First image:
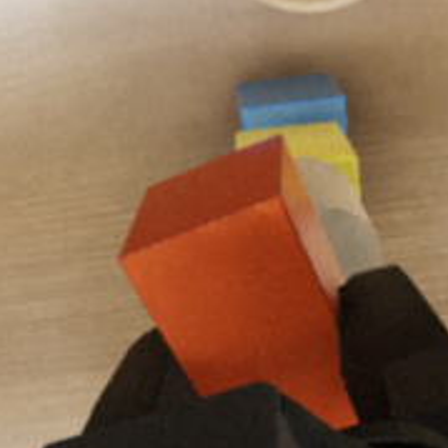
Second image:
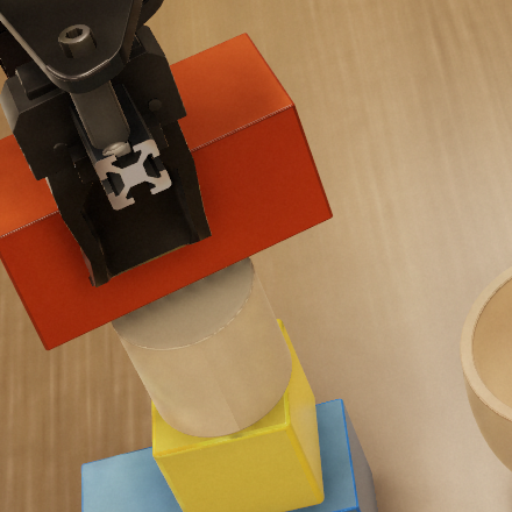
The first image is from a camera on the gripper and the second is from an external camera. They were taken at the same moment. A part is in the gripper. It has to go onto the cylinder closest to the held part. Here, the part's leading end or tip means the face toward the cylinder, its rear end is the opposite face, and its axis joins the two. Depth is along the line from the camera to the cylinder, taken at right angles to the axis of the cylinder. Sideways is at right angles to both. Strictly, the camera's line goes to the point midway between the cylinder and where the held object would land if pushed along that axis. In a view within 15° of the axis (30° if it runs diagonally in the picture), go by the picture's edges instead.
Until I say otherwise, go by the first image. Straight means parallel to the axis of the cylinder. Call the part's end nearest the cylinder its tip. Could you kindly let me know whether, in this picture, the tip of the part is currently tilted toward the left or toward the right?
The tip is tilted toward the right.
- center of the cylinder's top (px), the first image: (316, 268)
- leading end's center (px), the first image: (272, 284)
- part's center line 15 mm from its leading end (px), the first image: (272, 324)
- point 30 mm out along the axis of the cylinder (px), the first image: (339, 349)
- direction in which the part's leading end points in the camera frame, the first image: [0.01, -0.53, 0.85]
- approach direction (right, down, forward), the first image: [-0.08, -0.52, 0.85]
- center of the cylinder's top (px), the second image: (180, 288)
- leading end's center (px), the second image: (171, 241)
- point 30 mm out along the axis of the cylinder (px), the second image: (132, 186)
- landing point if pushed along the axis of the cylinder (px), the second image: (176, 252)
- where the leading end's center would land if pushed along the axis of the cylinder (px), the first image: (271, 276)
